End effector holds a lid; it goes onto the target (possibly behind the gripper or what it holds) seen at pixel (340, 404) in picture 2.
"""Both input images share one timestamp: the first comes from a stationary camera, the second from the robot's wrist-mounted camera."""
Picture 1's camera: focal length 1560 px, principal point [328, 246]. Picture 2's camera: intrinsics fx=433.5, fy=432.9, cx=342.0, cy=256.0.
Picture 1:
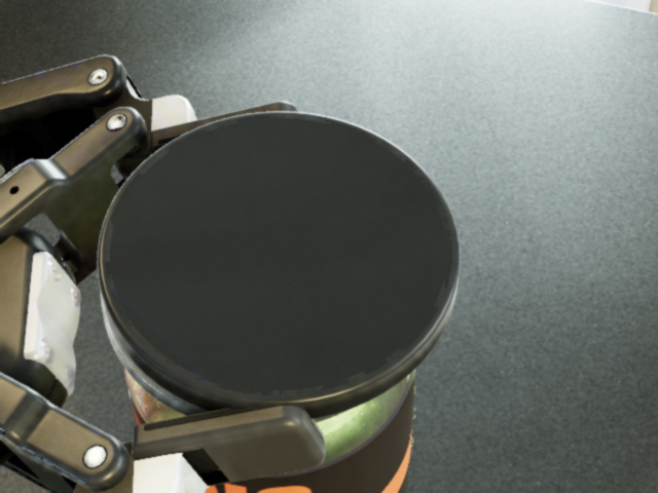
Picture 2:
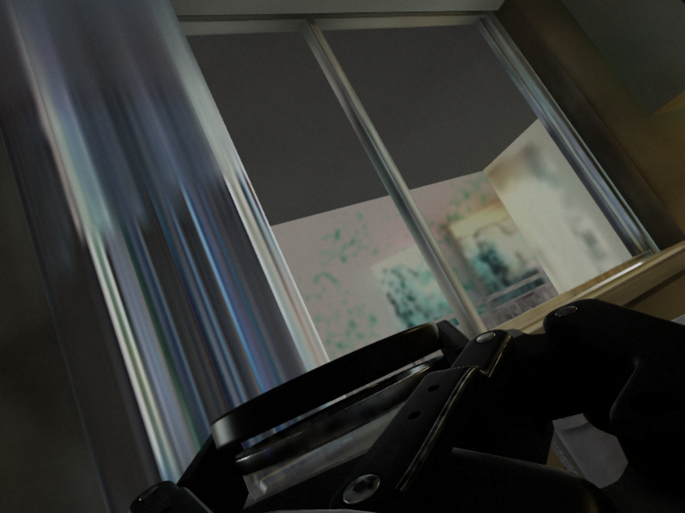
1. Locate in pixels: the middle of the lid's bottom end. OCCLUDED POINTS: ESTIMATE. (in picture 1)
[279, 268]
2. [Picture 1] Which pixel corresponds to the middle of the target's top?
[265, 277]
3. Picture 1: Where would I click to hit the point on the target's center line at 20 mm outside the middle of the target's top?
[261, 224]
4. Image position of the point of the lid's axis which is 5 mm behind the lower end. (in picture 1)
[279, 256]
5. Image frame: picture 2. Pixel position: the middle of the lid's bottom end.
[337, 397]
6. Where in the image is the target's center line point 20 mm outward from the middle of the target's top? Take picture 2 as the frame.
[315, 348]
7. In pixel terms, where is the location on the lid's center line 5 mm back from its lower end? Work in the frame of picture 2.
[331, 383]
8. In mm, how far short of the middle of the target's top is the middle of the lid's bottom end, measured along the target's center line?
2.5 mm
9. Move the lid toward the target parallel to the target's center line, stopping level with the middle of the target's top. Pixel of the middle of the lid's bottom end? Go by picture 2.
[340, 404]
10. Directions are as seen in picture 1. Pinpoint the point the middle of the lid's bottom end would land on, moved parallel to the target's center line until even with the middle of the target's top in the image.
[279, 275]
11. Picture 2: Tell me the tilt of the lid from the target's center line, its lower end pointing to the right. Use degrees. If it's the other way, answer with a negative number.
-1
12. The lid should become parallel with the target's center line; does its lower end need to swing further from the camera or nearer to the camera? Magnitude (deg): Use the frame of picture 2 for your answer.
further, 1°
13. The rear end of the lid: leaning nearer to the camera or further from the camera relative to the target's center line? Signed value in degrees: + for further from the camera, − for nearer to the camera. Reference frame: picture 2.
+1
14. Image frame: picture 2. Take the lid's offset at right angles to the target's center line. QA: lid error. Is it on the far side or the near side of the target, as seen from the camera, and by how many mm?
Far side, 3.5 mm
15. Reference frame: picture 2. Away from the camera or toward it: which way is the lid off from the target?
away
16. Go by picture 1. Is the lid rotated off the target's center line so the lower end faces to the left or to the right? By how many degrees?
left, 1°
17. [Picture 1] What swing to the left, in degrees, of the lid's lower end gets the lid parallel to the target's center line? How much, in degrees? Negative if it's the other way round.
-1
